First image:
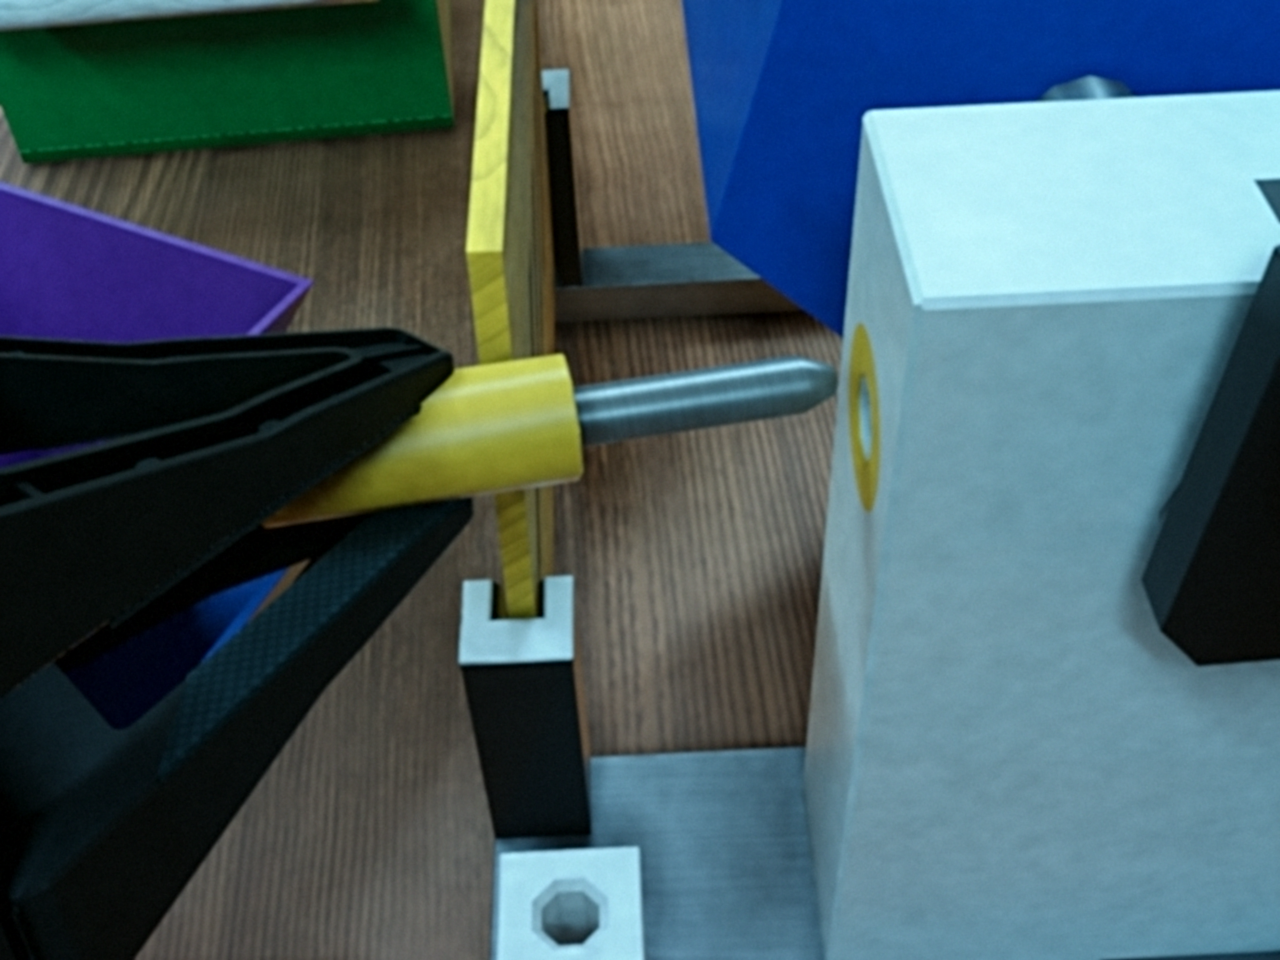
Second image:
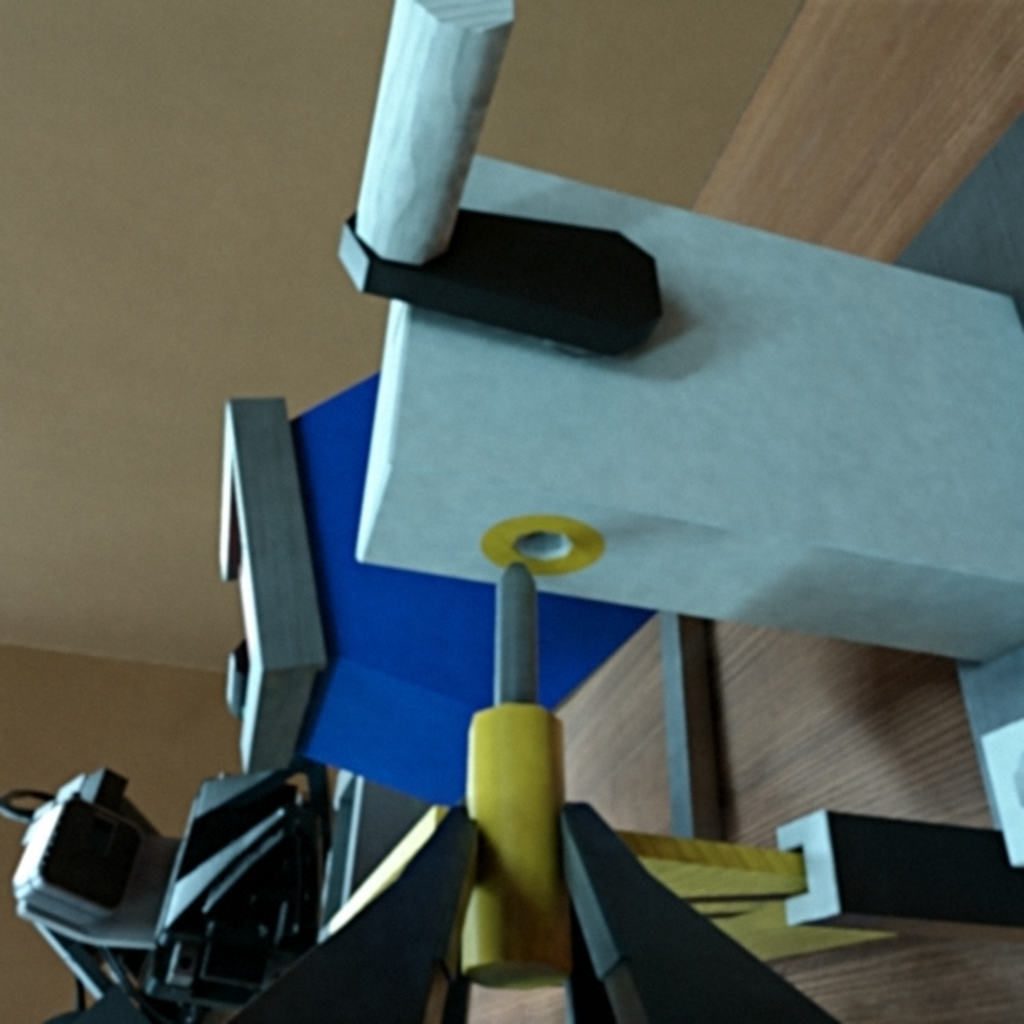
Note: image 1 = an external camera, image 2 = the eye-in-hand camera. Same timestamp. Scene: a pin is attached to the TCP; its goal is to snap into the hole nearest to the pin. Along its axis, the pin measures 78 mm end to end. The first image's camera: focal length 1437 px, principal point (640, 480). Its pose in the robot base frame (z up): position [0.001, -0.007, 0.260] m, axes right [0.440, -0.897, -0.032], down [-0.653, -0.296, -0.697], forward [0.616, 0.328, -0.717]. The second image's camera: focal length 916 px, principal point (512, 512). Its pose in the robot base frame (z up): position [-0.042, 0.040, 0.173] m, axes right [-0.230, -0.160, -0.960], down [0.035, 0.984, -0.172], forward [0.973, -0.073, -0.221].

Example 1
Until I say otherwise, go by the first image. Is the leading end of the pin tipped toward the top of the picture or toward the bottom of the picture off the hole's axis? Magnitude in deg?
Up, 5°
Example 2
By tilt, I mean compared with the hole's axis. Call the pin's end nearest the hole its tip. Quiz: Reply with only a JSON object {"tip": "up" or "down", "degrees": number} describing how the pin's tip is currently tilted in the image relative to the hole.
{"tip": "up", "degrees": 5}
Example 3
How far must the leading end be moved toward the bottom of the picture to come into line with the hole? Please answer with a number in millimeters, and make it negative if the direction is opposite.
5
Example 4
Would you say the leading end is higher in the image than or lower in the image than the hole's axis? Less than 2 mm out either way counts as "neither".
Higher
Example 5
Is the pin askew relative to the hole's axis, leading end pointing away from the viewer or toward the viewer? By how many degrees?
Away, 7°
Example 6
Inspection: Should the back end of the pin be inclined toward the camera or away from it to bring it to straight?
The back end should be inclined 7° away from the camera.
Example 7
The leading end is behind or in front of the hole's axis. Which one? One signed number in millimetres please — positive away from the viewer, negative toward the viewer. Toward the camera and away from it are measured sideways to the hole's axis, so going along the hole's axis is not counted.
-1
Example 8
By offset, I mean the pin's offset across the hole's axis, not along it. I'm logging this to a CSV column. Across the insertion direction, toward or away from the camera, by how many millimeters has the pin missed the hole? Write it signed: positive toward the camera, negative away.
1
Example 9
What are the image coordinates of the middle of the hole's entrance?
(863, 417)
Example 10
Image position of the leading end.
(834, 379)
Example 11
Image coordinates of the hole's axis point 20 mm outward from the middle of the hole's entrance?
(717, 425)
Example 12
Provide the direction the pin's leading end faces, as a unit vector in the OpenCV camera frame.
[0.98, -0.15, 0.13]
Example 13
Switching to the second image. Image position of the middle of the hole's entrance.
(542, 547)
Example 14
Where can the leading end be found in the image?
(517, 566)
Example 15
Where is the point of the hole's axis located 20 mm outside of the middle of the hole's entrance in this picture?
(541, 635)
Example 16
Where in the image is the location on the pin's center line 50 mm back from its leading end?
(516, 798)
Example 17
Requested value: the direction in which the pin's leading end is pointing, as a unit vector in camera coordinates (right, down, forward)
[0.01, -0.75, 0.66]
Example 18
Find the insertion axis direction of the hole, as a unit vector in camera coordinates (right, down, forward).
[0.03, -0.85, 0.53]
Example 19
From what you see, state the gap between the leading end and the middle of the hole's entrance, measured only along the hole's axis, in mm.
4 mm
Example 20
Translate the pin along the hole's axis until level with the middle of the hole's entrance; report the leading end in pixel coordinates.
(517, 550)
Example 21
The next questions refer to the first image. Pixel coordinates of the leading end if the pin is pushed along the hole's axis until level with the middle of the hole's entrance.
(862, 378)
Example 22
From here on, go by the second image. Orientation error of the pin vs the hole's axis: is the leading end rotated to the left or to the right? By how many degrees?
Left, 1°
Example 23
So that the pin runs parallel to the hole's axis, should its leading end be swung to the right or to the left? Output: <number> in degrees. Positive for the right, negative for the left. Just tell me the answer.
1
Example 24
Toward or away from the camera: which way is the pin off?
Away from the camera
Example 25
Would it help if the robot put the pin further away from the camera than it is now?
No
